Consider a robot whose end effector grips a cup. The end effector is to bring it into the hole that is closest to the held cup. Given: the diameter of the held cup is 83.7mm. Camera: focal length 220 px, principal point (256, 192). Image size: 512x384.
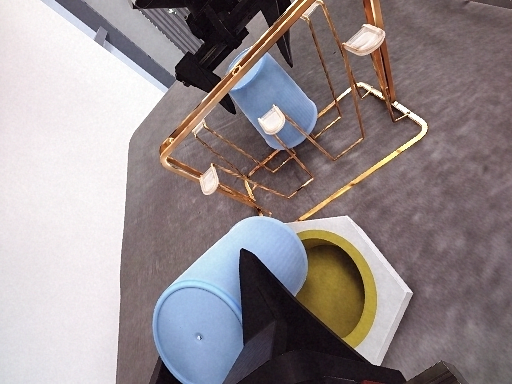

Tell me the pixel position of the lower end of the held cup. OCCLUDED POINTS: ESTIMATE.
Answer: (262, 260)
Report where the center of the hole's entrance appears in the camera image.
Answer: (312, 286)
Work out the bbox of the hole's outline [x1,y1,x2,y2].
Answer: [272, 238, 364, 343]
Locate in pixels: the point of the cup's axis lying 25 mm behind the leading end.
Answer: (253, 270)
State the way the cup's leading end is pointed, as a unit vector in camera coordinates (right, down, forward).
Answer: [0.31, -0.06, 0.95]
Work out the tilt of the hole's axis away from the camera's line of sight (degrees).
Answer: 23
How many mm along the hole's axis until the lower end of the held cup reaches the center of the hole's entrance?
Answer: 29.4 mm
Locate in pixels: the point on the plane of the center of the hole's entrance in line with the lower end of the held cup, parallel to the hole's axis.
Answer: (278, 263)
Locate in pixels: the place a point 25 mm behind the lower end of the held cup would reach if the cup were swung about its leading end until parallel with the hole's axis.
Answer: (245, 256)
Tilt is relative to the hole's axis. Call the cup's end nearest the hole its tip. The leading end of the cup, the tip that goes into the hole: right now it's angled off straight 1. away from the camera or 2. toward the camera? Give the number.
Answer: 1
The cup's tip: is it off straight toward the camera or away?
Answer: Away, by 21°.
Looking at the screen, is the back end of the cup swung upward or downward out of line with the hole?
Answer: downward
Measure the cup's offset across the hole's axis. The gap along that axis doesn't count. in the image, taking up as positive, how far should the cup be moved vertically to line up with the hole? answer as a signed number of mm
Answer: -15.3 mm
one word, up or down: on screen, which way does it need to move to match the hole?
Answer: down
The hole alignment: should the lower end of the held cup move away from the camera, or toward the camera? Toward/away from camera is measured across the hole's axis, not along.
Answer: Toward
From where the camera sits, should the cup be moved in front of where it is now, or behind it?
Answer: in front
